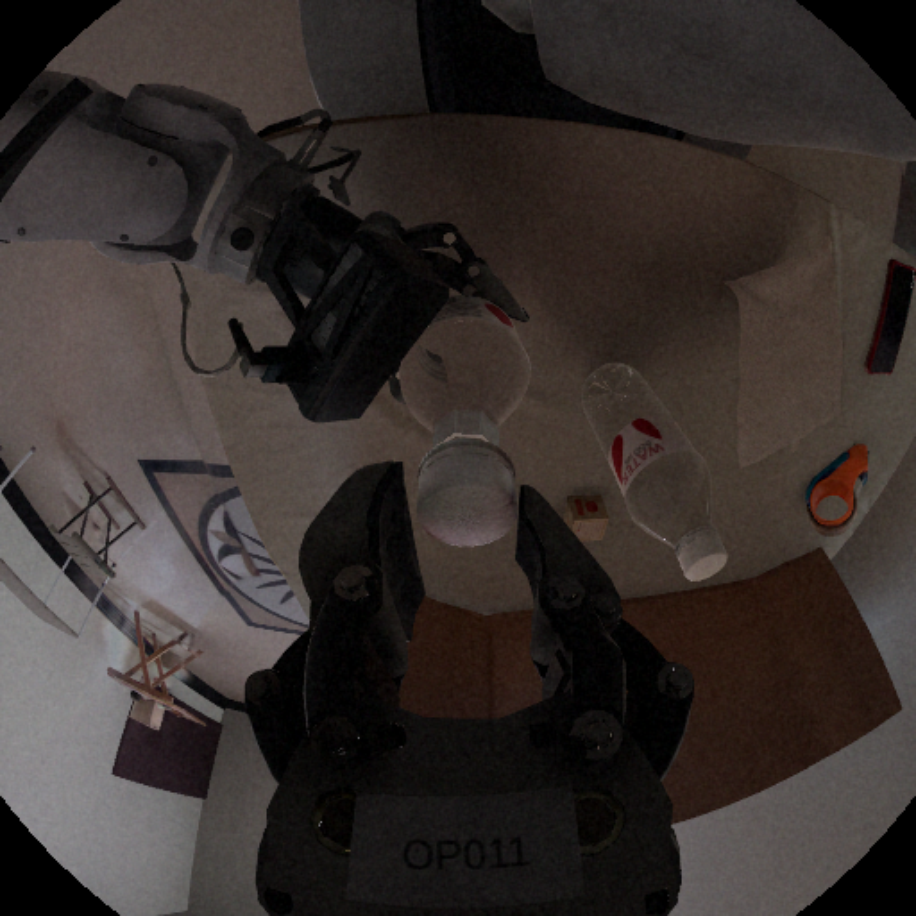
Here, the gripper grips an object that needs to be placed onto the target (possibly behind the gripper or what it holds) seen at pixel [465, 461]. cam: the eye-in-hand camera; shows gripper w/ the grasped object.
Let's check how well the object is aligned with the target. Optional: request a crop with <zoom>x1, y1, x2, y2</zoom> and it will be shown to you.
<zoom>360, 400, 550, 590</zoom>
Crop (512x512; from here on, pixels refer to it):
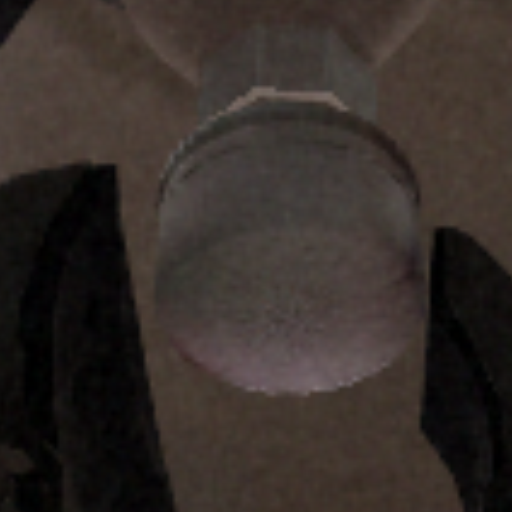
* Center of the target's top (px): (285, 164)
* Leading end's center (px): (288, 204)
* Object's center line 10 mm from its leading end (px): (289, 261)
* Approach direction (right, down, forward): [0.02, -0.63, 0.77]
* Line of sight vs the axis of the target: 40°
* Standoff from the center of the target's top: 13.9 mm
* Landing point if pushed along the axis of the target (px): (288, 137)
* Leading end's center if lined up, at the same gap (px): (285, 232)

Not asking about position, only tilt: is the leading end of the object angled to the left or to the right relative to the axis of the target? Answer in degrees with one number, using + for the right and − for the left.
0

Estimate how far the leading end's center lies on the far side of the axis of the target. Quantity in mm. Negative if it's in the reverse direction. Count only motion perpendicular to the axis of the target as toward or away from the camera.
-4.9

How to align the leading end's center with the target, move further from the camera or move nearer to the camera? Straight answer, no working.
Further

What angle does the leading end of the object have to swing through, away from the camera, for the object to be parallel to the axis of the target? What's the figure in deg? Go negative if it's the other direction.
2
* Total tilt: 2°
